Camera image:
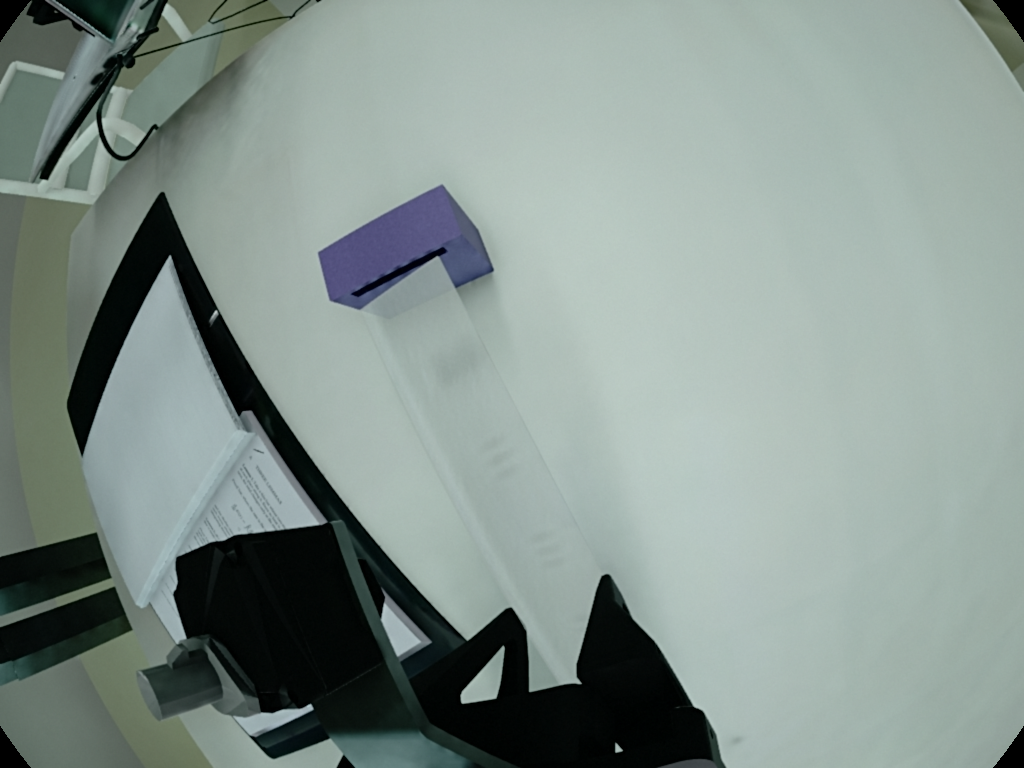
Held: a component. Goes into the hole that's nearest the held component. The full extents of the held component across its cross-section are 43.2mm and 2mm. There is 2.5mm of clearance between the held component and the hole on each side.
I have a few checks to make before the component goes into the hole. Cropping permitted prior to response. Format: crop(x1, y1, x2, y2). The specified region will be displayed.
crop(250, 150, 740, 640)
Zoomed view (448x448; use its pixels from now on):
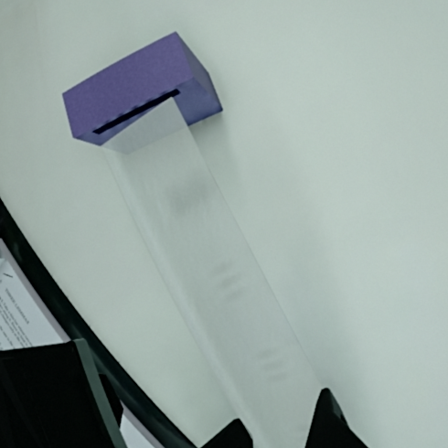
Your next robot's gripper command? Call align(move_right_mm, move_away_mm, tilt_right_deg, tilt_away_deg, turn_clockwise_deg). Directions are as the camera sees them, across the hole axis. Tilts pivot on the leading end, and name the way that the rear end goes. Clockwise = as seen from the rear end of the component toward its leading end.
align(1.8, 5.9, -7, 1, 4)
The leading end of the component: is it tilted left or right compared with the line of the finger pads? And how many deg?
0°
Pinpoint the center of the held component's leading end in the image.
(134, 122)
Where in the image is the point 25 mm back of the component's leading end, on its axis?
(156, 168)
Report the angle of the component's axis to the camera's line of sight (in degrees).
67
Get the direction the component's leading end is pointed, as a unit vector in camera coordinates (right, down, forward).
[-0.46, -0.89, 0.07]
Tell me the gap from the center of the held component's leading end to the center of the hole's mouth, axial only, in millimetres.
8
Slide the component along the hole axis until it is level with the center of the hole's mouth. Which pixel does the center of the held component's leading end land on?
(130, 108)
